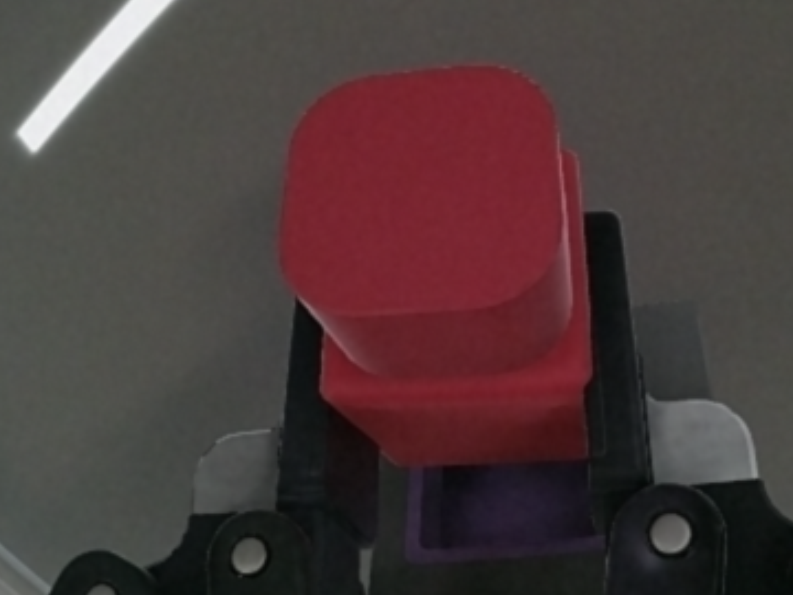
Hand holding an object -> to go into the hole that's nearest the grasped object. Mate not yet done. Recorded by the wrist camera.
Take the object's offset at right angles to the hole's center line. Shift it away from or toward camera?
Toward
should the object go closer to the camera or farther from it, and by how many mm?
closer to the camera, 11.0 mm
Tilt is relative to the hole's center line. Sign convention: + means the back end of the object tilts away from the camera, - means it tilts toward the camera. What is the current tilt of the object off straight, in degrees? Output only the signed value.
-16
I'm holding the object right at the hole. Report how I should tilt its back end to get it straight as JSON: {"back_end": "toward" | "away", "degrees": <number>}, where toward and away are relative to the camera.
{"back_end": "away", "degrees": 16}
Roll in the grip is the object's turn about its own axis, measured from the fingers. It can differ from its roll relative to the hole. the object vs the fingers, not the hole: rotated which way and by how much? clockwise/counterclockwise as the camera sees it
clockwise, 2°
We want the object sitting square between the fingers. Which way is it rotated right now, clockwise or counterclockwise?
Right now it's rotated clockwise, by 2°.
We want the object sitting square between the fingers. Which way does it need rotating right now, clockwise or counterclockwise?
It needs rotating counterclockwise, by 2°.
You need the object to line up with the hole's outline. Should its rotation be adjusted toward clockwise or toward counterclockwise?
It should be adjusted toward counterclockwise.
